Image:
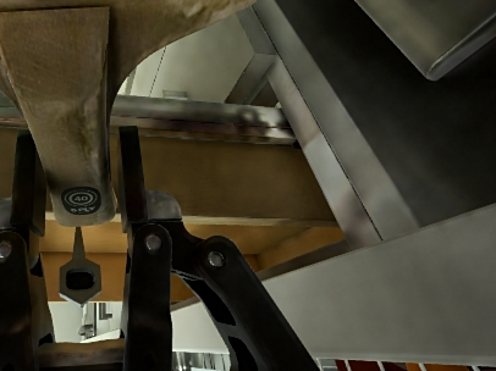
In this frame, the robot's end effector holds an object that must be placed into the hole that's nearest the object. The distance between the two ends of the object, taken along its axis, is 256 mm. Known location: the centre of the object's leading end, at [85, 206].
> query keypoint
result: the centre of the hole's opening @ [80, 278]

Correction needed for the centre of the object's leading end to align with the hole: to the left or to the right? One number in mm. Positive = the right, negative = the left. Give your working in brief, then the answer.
Leading end at [85, 206], hole at [80, 278]
Gap along the axis ≈ 208.7 mm
Pushed straight in, it lands at [79, 282]
Its miss has a component of 0.8 px to the left
Scale that way ≈ 0.85 px/mm
Offset = 0.8 / 0.85 = 0.9 mm
=> 0.9
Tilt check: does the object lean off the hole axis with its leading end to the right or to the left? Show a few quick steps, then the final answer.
Leading end at [85, 206]
50 mm back along its center line: [77, 148]
If it were straight, that would be at [90, 148]
The difference has a component of 13.2 px to the left
At about 2.68 px/mm, that's 13.2 / 2.68 = 4.9 mm
Its back end leans asin(4.9 / 50) = 6° that way, so its leading end points to the right
=> right
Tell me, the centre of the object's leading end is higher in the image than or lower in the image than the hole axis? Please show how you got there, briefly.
Leading end at [85, 206], hole at [80, 278]
Gap along the axis ≈ 208.7 mm
Pushed straight in, it lands at [79, 282]
Its miss has a component of 4.3 px toward the bottom of the picture
Scale that way ≈ 0.89 px/mm
Offset = 4.3 / 0.89 = 4.8 mm
=> lower
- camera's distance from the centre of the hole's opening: 34.8 cm
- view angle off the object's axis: 26°
